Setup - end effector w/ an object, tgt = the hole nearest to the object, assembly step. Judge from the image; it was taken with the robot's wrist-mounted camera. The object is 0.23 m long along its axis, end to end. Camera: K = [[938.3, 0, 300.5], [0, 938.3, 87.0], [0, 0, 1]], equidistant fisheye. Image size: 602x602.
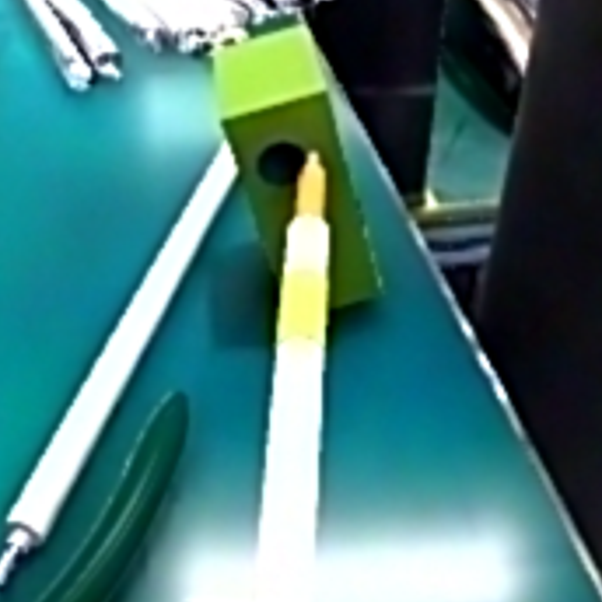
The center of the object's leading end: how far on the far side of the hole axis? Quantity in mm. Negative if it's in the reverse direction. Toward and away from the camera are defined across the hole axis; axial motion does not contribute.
-1.9
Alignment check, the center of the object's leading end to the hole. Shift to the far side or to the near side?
Far side
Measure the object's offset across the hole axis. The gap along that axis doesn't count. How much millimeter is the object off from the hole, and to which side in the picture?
6.6 mm to the right
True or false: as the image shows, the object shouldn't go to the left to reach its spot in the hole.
False
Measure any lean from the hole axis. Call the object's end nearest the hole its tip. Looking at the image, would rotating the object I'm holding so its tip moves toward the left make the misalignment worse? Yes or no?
No
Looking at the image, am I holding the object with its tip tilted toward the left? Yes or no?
No
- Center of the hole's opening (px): [282, 164]
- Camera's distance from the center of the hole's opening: 19.9 cm
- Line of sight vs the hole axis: 33 degrees
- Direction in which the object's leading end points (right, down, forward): [0.05, -0.49, 0.87]
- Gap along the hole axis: 2.7 mm
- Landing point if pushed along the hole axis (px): [311, 150]
